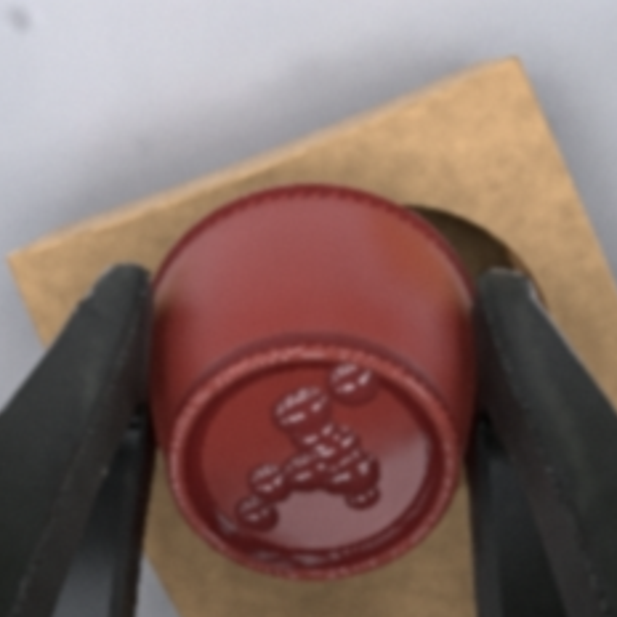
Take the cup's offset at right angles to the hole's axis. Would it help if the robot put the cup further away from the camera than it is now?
Yes

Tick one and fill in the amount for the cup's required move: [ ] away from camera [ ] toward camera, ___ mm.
Away from camera, 6.1 mm

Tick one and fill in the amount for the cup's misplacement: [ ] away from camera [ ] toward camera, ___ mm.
Toward camera, 6.1 mm

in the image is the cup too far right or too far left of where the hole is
too far left

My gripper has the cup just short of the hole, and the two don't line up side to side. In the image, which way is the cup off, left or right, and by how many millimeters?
Left, 8.6 mm

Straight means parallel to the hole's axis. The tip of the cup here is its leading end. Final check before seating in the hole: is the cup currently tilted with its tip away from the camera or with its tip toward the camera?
It is tilted with its tip 6° toward the camera.
